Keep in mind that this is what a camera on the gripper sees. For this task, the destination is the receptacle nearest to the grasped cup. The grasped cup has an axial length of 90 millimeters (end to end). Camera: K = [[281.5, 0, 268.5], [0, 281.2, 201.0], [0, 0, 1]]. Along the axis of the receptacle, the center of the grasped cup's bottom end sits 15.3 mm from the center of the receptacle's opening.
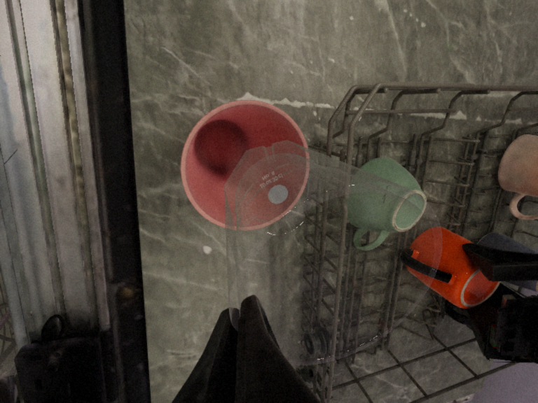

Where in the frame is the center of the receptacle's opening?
(249, 170)
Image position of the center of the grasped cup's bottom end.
(275, 190)
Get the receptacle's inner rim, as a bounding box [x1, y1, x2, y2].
[185, 104, 306, 227]
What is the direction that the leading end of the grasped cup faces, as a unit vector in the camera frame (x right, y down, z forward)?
[-0.26, -0.43, 0.86]
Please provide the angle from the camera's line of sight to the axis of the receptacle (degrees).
18°
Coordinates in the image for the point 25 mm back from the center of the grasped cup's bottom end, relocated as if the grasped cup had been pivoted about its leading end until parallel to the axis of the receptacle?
(289, 202)
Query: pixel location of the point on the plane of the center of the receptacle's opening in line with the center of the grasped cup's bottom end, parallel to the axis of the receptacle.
(267, 184)
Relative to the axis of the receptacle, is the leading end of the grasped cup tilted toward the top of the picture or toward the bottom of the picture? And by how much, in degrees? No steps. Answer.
up, 8°
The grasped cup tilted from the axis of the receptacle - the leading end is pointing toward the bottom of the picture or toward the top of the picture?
up
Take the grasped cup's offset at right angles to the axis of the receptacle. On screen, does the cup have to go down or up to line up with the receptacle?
Up
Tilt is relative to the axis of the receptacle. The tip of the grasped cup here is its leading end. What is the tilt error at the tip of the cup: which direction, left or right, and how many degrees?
Right, 3°
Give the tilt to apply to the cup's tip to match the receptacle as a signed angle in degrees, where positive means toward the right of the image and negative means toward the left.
-3°
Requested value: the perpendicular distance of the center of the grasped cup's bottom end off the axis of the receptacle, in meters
0.0167 m
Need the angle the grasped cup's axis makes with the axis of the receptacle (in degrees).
8°
